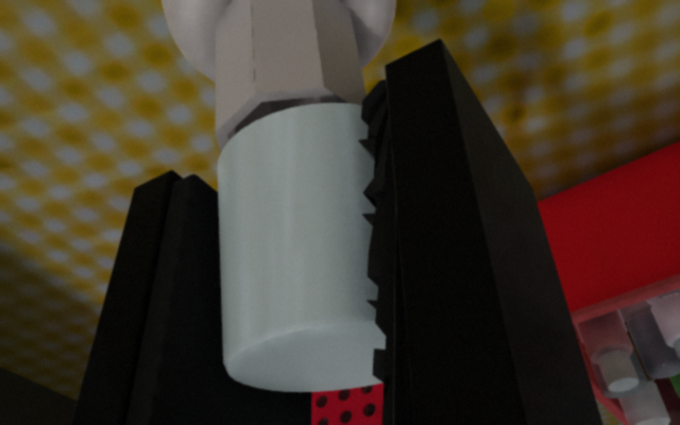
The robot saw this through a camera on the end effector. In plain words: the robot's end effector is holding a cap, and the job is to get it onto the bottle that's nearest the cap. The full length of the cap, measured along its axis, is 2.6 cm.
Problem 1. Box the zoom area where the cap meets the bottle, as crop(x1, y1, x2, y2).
crop(60, 0, 450, 390)
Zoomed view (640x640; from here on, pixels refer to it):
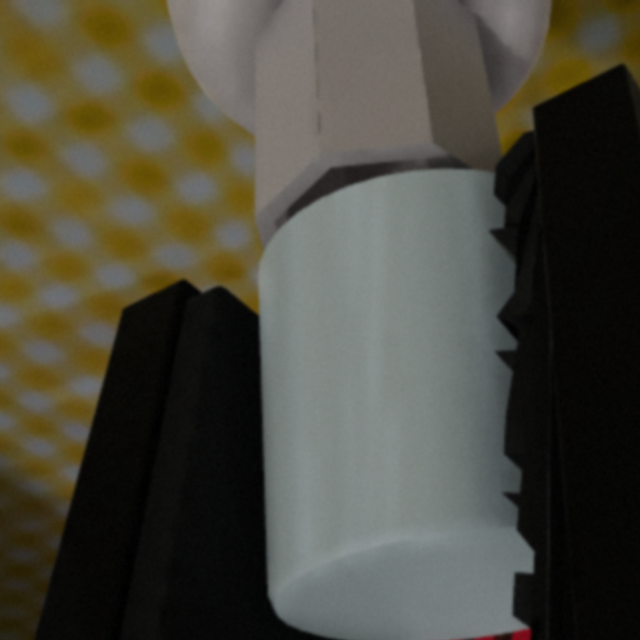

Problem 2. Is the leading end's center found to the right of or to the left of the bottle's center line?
Right

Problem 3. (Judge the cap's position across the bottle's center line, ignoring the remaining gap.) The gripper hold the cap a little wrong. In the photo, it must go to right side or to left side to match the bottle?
Left side

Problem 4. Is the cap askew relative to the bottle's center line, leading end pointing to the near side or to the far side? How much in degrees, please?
8° to the near side

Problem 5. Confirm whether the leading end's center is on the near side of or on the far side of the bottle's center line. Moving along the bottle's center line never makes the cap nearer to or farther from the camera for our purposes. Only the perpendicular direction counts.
Far side

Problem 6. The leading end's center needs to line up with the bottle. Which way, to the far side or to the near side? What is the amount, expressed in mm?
1.8 mm to the near side
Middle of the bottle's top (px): [386, 240]
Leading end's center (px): [425, 269]
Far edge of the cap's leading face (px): [431, 348]
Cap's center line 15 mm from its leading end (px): [447, 445]
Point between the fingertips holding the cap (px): [451, 319]
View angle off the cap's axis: 57°
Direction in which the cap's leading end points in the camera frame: [-0.12, -0.87, 0.48]
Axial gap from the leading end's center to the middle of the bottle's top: 1.9 mm
